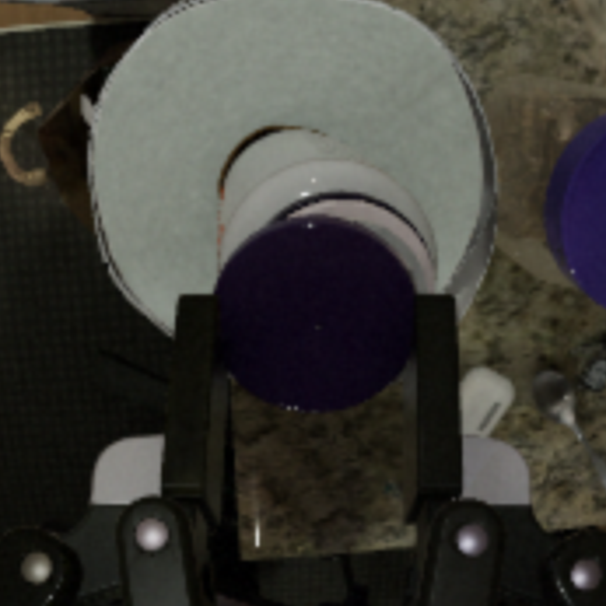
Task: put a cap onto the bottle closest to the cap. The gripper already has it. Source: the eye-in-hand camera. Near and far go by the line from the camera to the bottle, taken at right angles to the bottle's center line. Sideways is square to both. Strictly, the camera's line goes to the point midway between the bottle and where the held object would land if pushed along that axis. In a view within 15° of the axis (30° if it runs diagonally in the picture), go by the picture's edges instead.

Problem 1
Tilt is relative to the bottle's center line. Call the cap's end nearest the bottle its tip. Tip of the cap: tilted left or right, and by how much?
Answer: Right by 8°
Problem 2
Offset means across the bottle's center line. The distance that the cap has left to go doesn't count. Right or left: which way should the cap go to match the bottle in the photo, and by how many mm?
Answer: Right, 6.2 mm
